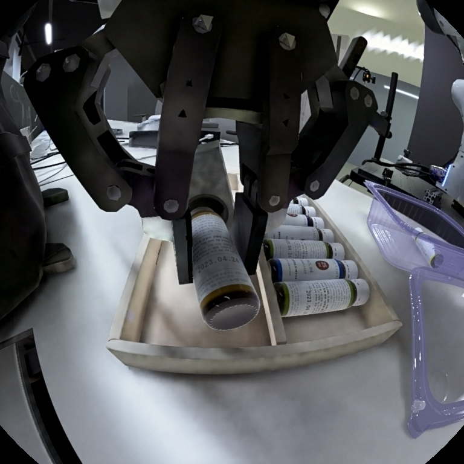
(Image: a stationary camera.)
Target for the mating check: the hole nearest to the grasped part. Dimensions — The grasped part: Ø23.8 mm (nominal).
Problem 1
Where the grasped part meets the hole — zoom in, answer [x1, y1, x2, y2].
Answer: [110, 150, 290, 330]
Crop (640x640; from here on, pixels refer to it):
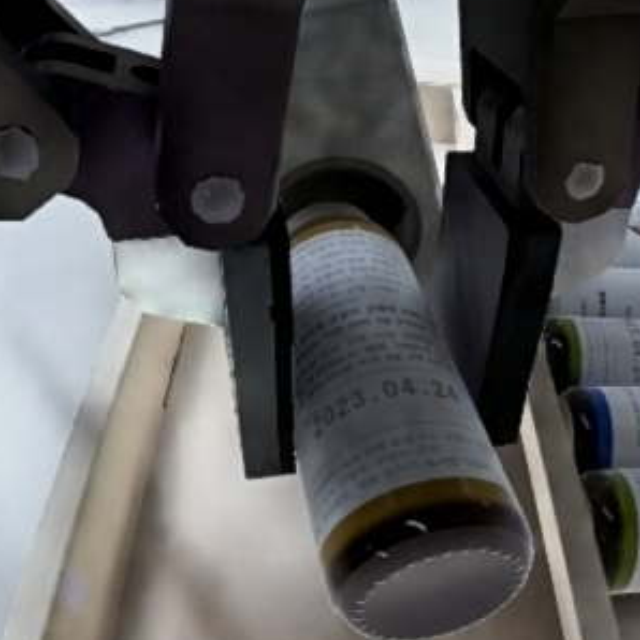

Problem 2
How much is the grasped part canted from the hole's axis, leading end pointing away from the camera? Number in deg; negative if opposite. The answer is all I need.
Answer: 0

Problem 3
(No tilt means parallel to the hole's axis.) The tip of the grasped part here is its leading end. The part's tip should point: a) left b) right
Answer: b

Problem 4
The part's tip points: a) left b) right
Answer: a

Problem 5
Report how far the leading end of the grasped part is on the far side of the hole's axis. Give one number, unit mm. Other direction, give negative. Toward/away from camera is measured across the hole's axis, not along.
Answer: 2

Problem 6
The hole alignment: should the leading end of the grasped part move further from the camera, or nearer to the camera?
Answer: nearer
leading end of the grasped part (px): x=327, y=246
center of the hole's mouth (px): x=340, y=230
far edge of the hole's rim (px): x=334, y=287
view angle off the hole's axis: 30°
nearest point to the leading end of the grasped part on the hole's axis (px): x=340, y=236
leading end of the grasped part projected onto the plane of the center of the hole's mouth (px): x=327, y=240
